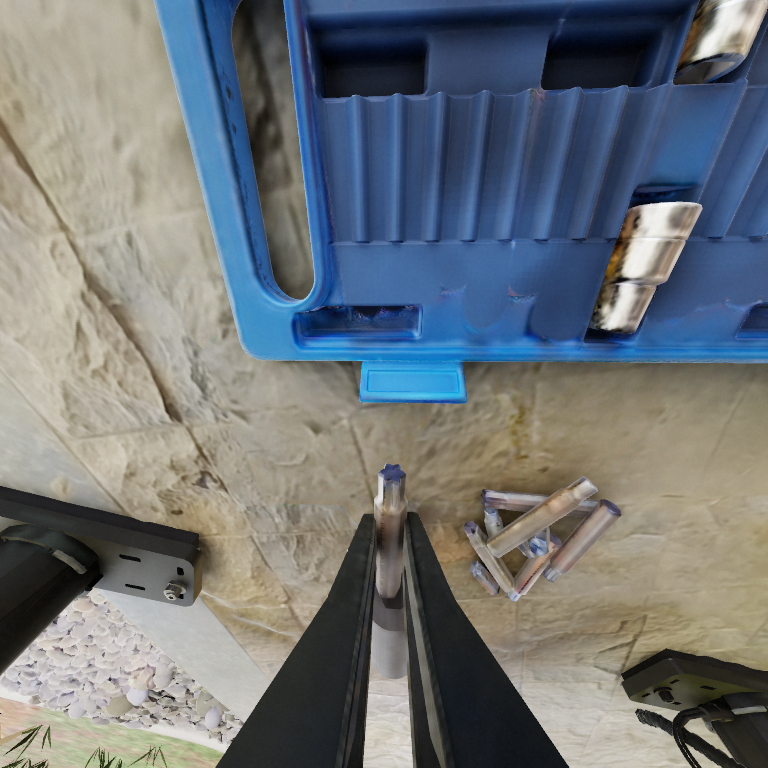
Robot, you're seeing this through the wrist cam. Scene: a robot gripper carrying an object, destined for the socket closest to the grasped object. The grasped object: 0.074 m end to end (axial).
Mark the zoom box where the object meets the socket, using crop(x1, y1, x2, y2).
crop(330, 520, 440, 630)
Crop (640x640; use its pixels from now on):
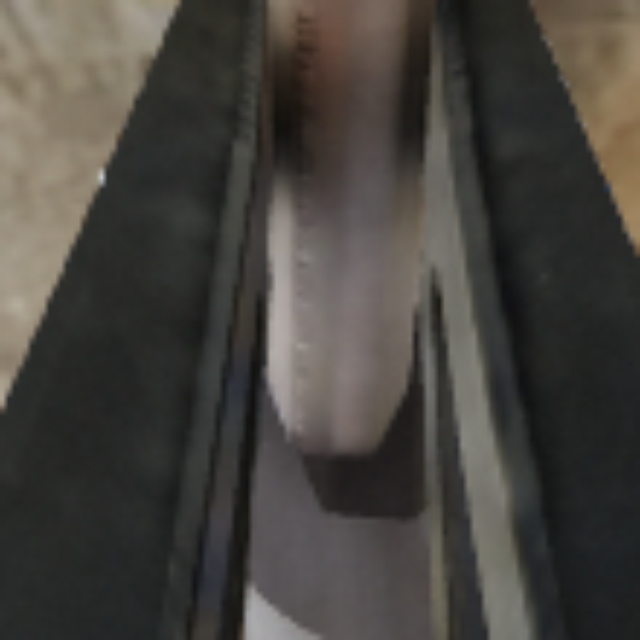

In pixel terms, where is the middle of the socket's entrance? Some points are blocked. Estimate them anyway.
[373, 418]

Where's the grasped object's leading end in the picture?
[336, 382]

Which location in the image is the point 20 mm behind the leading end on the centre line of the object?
[341, 253]

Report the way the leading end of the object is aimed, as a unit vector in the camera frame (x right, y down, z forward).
[-0.01, 0.86, 0.51]

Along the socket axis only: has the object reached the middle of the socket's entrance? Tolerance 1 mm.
Yes

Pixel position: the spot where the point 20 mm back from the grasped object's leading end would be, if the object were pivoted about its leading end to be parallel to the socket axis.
[335, 220]

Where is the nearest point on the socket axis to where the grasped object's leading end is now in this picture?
[373, 411]

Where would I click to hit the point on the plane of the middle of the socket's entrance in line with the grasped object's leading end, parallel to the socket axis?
[336, 388]

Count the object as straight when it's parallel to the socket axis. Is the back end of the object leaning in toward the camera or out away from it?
toward

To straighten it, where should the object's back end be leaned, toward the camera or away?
It should be leaned away from the camera.

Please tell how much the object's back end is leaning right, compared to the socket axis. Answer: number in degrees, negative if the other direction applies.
1

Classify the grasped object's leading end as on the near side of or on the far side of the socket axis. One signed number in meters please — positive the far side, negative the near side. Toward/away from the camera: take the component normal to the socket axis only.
0.0019

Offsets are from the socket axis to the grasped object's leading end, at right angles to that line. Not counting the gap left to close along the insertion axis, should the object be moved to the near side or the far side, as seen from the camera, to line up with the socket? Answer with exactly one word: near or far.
near
